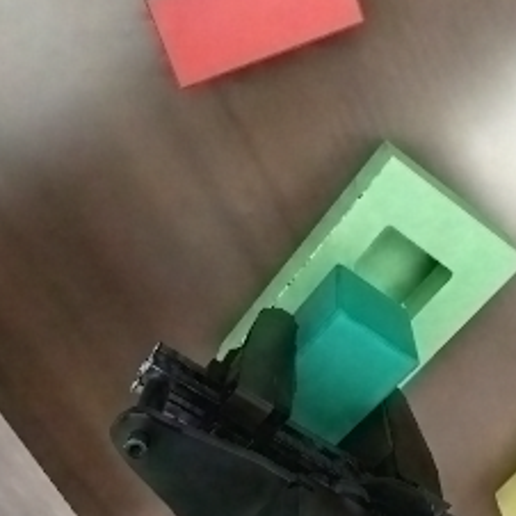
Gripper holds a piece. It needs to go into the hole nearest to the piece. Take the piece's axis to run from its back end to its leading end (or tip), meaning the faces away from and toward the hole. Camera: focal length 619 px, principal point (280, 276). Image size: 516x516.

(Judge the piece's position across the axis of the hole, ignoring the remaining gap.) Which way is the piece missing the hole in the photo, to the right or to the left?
It's missing it to the left.
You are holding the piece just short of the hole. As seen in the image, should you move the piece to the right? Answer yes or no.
Yes
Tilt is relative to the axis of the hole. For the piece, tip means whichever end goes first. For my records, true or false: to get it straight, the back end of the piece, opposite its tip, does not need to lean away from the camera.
True
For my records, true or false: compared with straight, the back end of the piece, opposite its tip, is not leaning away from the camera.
False
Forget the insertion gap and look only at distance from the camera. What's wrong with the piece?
Too far from the camera.
